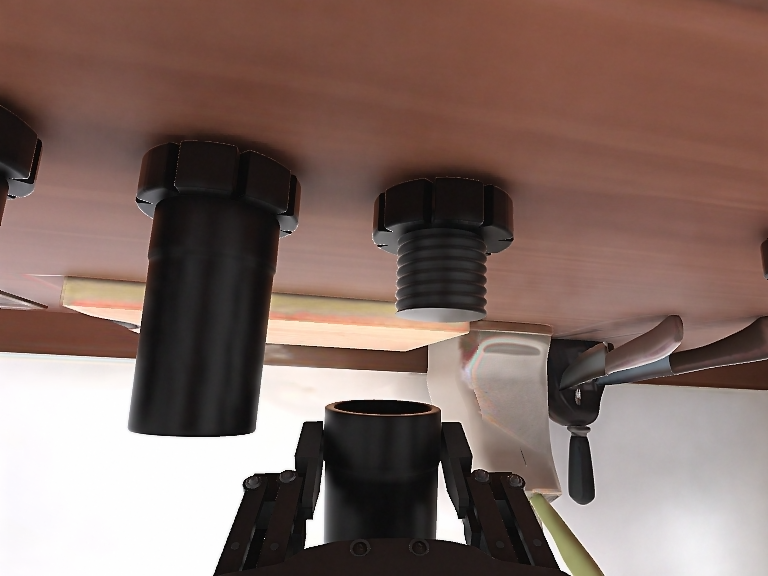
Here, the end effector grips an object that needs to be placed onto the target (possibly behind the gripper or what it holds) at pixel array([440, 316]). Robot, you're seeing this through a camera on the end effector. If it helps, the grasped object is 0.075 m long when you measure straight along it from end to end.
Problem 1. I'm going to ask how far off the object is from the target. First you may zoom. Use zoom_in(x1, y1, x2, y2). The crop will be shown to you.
zoom_in(220, 200, 550, 530)
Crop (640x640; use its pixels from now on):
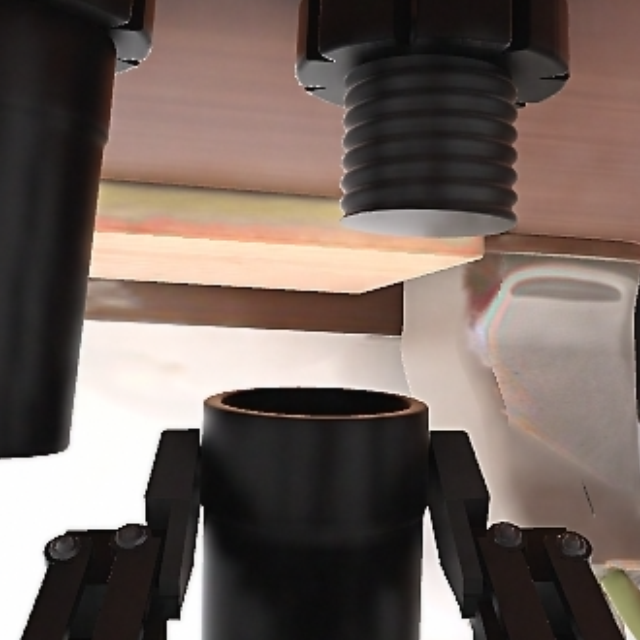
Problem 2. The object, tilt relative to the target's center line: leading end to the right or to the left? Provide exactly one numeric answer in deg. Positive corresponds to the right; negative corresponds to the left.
-1
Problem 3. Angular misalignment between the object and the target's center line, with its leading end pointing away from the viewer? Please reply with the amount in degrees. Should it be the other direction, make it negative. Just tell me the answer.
-6
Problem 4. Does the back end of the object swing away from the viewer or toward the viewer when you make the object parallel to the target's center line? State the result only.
Toward
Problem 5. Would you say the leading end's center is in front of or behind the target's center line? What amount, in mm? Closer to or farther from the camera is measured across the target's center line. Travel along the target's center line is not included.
Can't tell exactly from this view: somewhere between 10.0 mm in front and 0.0 mm. A closer look or another angle would help.
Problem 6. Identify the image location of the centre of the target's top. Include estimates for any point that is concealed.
[427, 225]
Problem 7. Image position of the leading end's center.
[316, 400]
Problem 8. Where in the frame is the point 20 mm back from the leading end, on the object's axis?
[313, 508]
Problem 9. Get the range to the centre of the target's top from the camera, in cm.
18.6 cm
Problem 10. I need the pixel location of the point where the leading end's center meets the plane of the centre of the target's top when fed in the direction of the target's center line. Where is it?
[323, 221]
